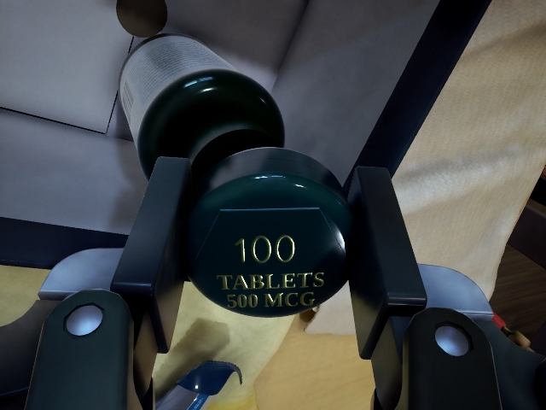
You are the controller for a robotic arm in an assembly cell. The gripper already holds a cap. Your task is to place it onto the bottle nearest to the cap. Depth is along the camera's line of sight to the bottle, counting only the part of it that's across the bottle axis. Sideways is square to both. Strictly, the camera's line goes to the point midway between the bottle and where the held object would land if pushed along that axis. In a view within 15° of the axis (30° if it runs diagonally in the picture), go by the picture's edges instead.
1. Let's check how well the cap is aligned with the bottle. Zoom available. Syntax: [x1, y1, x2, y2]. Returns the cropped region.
[140, 70, 440, 370]
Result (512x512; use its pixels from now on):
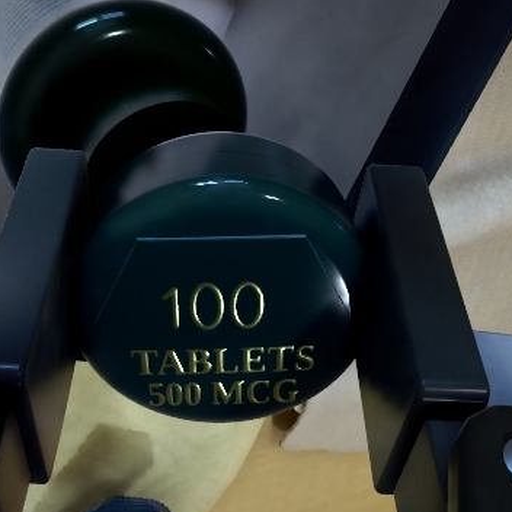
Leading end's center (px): (220, 253)
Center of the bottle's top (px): (170, 187)
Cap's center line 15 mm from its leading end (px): (222, 319)
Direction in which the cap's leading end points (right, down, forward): [-0.03, -0.53, 0.85]
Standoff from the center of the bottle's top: 21.1 mm
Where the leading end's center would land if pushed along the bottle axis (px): (173, 189)
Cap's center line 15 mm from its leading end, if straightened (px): (264, 314)
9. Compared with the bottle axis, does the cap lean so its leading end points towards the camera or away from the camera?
Away
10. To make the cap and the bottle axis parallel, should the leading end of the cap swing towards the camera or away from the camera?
Towards
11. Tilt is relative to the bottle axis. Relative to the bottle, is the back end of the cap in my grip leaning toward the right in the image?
No
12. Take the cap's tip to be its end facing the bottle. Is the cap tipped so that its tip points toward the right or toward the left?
Its tip points toward the right.
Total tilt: 20.9°
